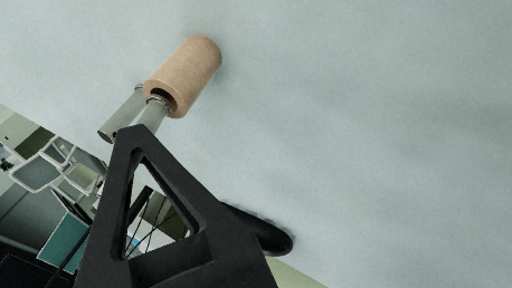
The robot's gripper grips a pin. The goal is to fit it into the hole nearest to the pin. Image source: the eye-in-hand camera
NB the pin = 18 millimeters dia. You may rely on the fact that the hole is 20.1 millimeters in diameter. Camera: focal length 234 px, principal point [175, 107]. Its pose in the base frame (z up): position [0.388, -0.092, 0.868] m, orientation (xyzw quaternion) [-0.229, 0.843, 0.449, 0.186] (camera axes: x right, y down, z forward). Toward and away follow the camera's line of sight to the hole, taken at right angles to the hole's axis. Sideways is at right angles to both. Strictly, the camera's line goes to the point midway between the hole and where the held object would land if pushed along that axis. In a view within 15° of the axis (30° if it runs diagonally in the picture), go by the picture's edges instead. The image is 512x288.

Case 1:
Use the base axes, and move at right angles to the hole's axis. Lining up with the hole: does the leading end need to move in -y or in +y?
-y
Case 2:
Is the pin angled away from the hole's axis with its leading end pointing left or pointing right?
Left
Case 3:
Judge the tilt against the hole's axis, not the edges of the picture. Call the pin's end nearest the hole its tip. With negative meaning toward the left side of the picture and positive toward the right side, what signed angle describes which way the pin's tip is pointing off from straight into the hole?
-8°
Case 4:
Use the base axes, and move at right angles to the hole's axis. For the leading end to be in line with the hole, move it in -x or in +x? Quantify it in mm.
1 mm -x
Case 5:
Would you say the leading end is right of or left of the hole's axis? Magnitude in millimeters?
0 mm
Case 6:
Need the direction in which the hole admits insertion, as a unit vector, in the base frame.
[0.00, 0.00, -1.00]
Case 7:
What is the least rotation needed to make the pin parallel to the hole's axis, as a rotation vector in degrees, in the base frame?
[2, 8, 0]
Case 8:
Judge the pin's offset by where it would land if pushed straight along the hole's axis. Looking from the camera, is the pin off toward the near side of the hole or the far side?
Far side
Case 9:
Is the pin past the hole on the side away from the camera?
Yes
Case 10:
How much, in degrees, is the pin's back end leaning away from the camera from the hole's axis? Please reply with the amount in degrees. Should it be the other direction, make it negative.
0
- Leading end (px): [160, 103]
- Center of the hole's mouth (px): [163, 100]
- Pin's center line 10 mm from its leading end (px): [153, 115]
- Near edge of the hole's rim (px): [169, 93]
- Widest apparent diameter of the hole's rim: 33 px
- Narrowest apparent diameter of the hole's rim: 17 px
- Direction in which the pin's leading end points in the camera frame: [0.40, -0.76, 0.51]
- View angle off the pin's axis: 60 degrees
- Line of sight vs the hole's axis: 59 degrees
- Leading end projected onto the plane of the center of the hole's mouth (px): [161, 101]
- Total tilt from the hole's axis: 8 degrees
